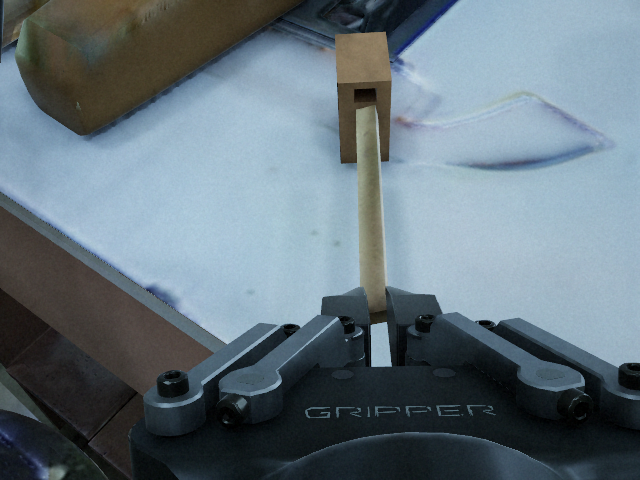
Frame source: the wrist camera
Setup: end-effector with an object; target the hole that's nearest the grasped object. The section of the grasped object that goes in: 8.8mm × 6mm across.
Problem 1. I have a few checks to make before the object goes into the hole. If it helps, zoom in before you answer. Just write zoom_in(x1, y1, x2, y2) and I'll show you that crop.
zoom_in(310, 60, 420, 170)
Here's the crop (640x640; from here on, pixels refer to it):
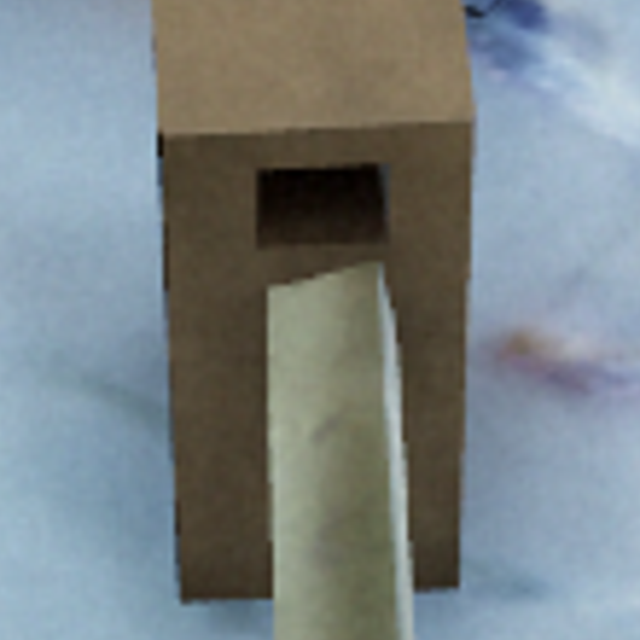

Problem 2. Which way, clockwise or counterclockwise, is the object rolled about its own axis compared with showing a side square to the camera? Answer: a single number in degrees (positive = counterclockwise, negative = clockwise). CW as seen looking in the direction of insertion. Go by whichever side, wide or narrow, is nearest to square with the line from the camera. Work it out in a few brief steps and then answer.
Across its leading end, its midline runs from (275, 320) to (388, 292)
Square to the camera, that would run from (272, 310) to (389, 303)
So it's rolled about 13° counterclockwise
So: 13

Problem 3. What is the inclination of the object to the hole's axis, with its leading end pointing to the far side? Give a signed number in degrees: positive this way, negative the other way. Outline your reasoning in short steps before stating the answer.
If it were straight, the object would be seen about 41° from end-on
It's seen about 36° from end-on
Its rear end leans 41 - 36 = 5° to the near side, so its leading end points to the far side
So: 5

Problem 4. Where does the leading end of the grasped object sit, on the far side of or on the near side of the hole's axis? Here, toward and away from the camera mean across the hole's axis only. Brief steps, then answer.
Leading end at (331, 306), hole at (323, 206)
Gap along the axis ≈ 8.7 mm
Pushed straight in, it lands at (324, 230)
Its miss has a component of 24.2 px to the far side
Scale that way ≈ 10.36 px/mm
Offset = 24.2 / 10.36 = 2.3 mm
So: far side

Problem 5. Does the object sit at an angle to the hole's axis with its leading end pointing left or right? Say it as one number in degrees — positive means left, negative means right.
-1

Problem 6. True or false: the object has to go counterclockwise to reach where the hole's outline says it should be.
False.

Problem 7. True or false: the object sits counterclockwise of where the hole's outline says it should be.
True.

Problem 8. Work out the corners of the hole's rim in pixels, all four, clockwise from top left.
(254, 170), (391, 163), (390, 241), (256, 248)

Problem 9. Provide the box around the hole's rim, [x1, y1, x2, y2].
[254, 163, 391, 248]

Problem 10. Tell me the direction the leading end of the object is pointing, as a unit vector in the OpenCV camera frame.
[0.02, -0.72, 0.69]
